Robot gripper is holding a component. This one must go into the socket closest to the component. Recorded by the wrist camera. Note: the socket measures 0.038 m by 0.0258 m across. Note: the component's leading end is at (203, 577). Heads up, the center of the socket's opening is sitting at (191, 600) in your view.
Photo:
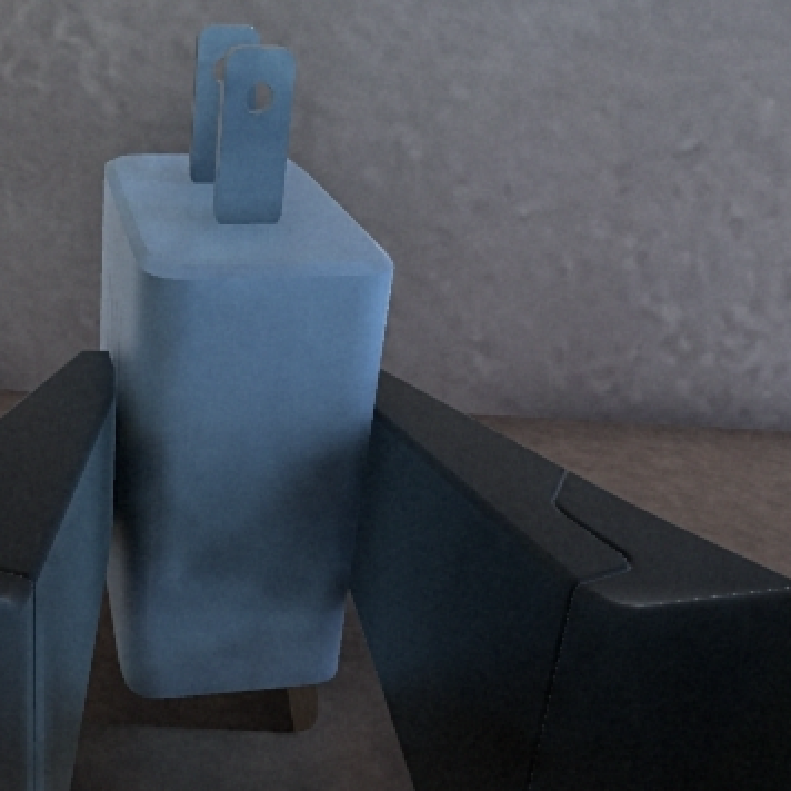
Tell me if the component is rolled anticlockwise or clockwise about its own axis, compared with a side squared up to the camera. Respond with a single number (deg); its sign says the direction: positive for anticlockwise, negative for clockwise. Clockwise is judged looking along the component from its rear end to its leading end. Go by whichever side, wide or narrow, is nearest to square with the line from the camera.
14
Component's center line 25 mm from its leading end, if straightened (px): (219, 389)

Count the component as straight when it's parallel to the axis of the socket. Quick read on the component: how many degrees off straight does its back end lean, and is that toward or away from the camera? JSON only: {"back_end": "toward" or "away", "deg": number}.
{"back_end": "toward", "deg": 3}

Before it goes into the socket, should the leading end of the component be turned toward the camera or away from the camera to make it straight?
toward
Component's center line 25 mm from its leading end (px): (216, 395)
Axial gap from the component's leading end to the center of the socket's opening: 2.2 mm

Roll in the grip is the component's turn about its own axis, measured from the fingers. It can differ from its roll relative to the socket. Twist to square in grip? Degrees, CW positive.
+7°

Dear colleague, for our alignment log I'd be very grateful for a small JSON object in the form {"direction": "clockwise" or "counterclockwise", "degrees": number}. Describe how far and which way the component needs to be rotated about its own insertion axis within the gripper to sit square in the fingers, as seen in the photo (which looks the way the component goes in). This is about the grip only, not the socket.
{"direction": "clockwise", "degrees": 7}

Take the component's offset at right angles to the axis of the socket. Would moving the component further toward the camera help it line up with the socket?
Yes

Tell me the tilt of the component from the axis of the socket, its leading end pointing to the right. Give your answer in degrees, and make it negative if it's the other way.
1

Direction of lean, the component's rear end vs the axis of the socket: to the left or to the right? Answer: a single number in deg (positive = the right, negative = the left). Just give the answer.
-1

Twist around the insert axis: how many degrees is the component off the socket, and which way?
9°, counterclockwise
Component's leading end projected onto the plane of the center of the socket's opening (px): (202, 592)
